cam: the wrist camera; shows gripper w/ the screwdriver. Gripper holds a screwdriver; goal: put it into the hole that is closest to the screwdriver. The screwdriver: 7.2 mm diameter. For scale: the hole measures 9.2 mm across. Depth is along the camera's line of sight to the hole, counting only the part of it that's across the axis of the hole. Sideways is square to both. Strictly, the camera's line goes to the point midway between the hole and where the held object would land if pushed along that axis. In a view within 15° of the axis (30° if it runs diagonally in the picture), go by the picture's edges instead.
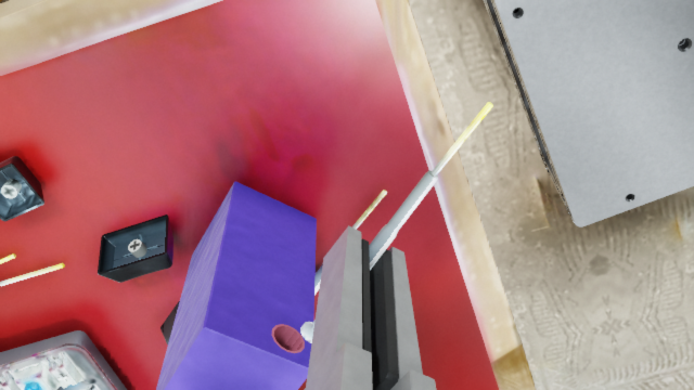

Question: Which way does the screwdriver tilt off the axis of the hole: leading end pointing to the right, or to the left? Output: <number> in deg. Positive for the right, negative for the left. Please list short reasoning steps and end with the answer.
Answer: Leading end at (310, 335)
50 mm back along its center line: (406, 210)
If it were straight, that would be at (403, 209)
The difference has a component of 3.4 px to the right
At about 3.87 px/mm, that's 3.4 / 3.87 = 0.9 mm
Its rear end leans asin(0.9 / 50) = 1° that way, so its leading end points to the left
Final answer: -1

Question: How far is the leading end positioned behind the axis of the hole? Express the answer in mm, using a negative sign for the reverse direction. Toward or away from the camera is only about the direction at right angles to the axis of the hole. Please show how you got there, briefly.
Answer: Leading end at (310, 335), hole at (288, 338)
Gap along the axis ≈ 3.1 mm
Pushed straight in, it lands at (305, 342)
Its miss has a component of 7.1 px away from the viewer
Scale that way ≈ 2.19 px/mm
Offset = 7.1 / 2.19 = 3.2 mm
Final answer: 3.2

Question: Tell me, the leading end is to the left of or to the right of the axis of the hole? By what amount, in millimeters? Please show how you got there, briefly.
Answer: Leading end at (310, 335), hole at (288, 338)
Gap along the axis ≈ 3.1 mm
Pushed straight in, it lands at (305, 342)
Its miss has a component of 16.0 px to the right
Scale that way ≈ 3.46 px/mm
Offset = 16.0 / 3.46 = 4.6 mm
Final answer: 4.6 mm right

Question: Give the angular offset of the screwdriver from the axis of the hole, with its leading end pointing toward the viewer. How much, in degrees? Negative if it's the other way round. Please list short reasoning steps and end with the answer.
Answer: Leading end at (310, 335)
50 mm back along its center line: (406, 210)
If it were straight, that would be at (403, 209)
The difference has a component of 1.5 px away from the viewer
At about 1.64 px/mm, that's 1.5 / 1.64 = 0.9 mm
Its rear end leans asin(0.9 / 50) = 1° that way, so its leading end points toward the viewer
Final answer: 1
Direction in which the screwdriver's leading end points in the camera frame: [-0.52, 0.73, 0.44]
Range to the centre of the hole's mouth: 21.1 cm
